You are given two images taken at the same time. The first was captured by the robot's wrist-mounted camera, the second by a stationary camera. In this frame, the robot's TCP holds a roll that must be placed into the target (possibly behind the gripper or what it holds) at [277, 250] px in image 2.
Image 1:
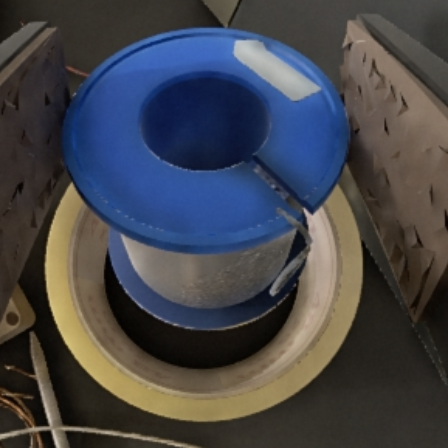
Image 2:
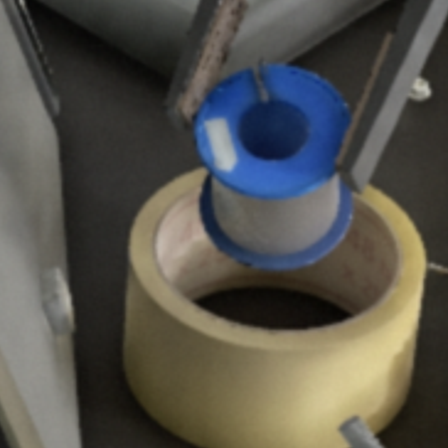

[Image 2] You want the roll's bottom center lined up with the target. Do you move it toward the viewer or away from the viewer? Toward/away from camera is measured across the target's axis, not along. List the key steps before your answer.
Bottom at [275, 205], target at [277, 250]
Gap along the axis ≈ 22.6 mm
Pushed straight in, it lands at [270, 259]
Its miss has a component of 9.2 px toward the viewer
Scale that way ≈ 1.95 px/mm
Offset = 9.2 / 1.95 = 4.7 mm
Answer: Away

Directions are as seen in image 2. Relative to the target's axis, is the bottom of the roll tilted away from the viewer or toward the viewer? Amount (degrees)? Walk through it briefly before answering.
If it were straight, the roll would be seen about 51° from end-on
It's seen about 33° from end-on
Its back end leans 51 - 33 = 18° toward the viewer, so its bottom points away from the viewer
Answer: Away, 18 deg

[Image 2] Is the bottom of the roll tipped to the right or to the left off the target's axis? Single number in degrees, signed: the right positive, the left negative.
4

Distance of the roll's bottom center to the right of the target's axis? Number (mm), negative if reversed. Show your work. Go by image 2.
Bottom at [275, 205], target at [277, 250]
Gap along the axis ≈ 22.6 mm
Pushed straight in, it lands at [270, 259]
Its miss has a component of 6.4 px to the left
Scale that way ≈ 3.05 px/mm
Offset = 6.4 / 3.05 = 2.1 mm
Answer: -2.1

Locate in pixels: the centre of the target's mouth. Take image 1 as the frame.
[205, 262]

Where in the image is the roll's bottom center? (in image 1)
[208, 234]

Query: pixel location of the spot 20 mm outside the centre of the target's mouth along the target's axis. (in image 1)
[206, 256]

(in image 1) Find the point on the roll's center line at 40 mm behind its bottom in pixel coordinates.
[205, 131]

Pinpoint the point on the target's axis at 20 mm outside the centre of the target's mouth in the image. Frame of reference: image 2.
[282, 203]

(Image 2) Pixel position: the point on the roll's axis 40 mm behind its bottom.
[273, 137]

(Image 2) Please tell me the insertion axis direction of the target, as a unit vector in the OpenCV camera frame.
[-0.09, 0.75, 0.66]

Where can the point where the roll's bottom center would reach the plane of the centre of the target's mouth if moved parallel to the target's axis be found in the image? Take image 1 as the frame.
[206, 245]
